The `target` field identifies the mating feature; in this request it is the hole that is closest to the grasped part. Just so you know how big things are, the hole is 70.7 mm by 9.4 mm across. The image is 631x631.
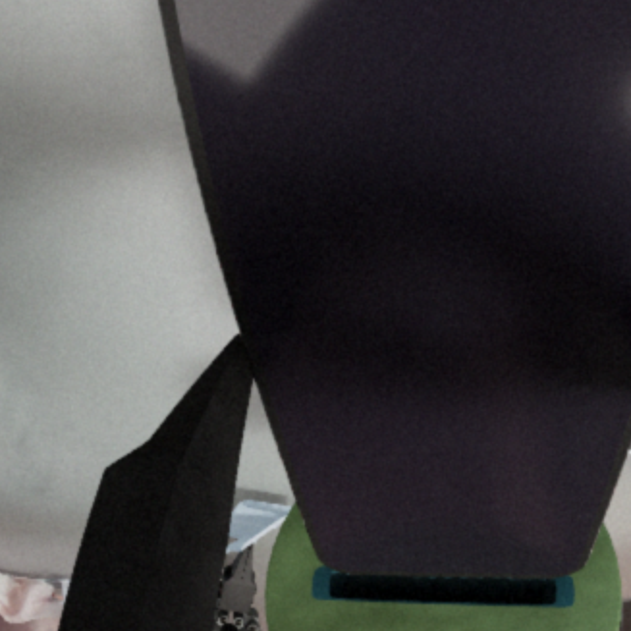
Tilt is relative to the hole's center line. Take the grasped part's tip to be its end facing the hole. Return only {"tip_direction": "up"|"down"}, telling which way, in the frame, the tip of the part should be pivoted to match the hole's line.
{"tip_direction": "up"}
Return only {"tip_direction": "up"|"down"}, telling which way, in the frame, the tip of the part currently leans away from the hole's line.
{"tip_direction": "down"}
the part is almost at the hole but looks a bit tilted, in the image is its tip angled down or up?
its tip is angled down.
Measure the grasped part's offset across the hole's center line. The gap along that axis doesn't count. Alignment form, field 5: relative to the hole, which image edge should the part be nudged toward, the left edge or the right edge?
Left edge
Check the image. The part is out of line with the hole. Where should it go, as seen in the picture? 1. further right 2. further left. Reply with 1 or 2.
2
